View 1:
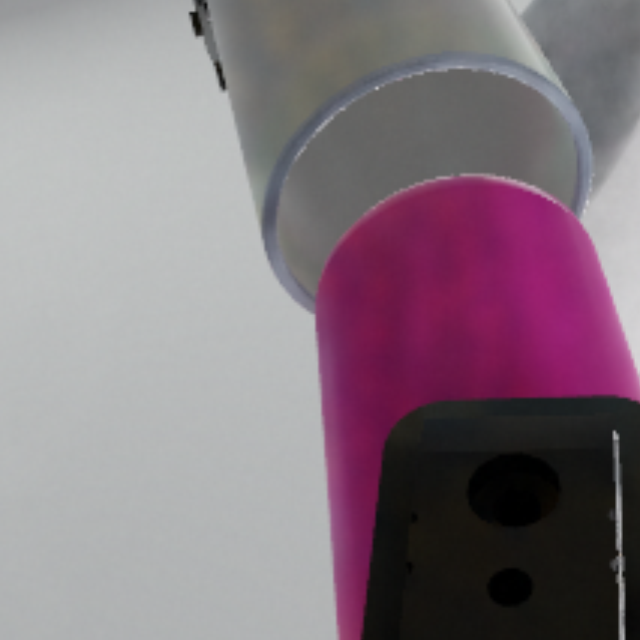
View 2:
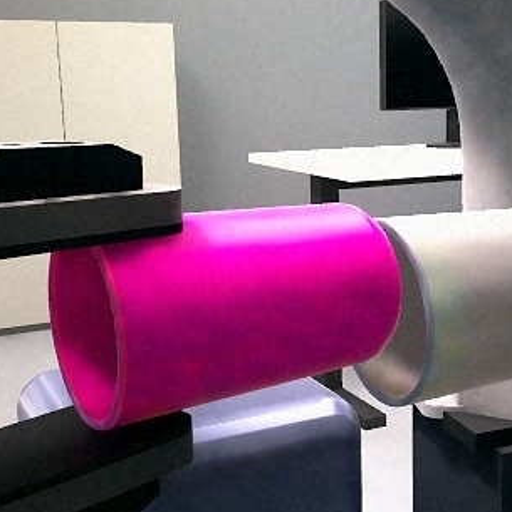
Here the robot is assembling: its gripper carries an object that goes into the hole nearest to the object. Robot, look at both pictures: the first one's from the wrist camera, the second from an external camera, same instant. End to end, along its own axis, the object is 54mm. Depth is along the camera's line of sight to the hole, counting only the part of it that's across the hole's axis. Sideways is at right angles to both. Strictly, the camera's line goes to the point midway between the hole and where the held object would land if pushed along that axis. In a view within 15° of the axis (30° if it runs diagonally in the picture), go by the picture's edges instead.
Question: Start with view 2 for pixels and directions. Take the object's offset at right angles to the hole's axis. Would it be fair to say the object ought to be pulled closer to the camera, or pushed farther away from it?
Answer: pushed
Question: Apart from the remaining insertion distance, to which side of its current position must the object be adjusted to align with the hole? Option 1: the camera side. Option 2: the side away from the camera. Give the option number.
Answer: 2
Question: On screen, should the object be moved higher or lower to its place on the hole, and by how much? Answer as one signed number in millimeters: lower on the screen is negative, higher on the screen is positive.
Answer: -6.5 mm
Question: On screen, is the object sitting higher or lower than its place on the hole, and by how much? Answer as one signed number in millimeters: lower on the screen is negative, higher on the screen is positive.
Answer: +6.5 mm
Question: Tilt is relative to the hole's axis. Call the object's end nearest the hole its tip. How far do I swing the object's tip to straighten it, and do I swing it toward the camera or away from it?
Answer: 7°, toward the camera
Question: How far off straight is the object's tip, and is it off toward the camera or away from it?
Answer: 7°, away from the camera
